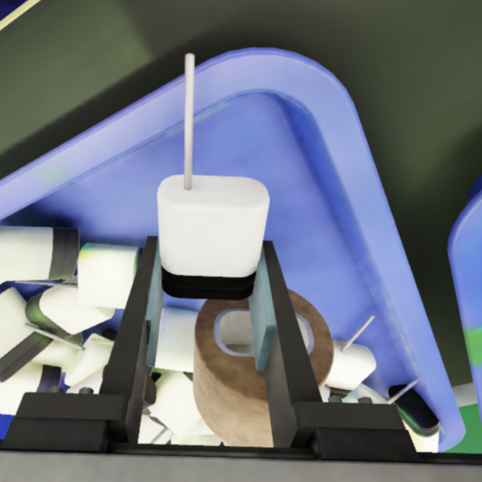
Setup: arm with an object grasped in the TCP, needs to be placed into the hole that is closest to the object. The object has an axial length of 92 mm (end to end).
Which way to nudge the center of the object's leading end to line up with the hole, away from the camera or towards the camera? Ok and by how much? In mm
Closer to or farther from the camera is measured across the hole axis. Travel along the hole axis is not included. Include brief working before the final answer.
Leading end at [207, 280], hole at [263, 331]
Gap along the axis ≈ 27.6 mm
Pushed straight in, it lands at [205, 321]
Its miss has a component of 0.0 px away from the camera
Scale that way ≈ 1.83 px/mm
Offset = 0.0 / 1.83 = 0.0 mm
Final answer: 0.0 mm
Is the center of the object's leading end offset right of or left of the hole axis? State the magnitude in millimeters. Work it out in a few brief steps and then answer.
Leading end at [207, 280], hole at [263, 331]
Gap along the axis ≈ 27.6 mm
Pushed straight in, it lands at [205, 321]
Its miss has a component of 59.0 px left
Scale that way ≈ 2.18 px/mm
Offset = 59.0 / 2.18 = 27.1 mm
Final answer: left, 27.1 mm
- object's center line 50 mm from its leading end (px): [214, 181]
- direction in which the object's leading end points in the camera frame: [-0.04, 0.82, 0.57]
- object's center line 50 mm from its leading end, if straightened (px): [214, 181]
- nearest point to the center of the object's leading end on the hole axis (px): [272, 291]
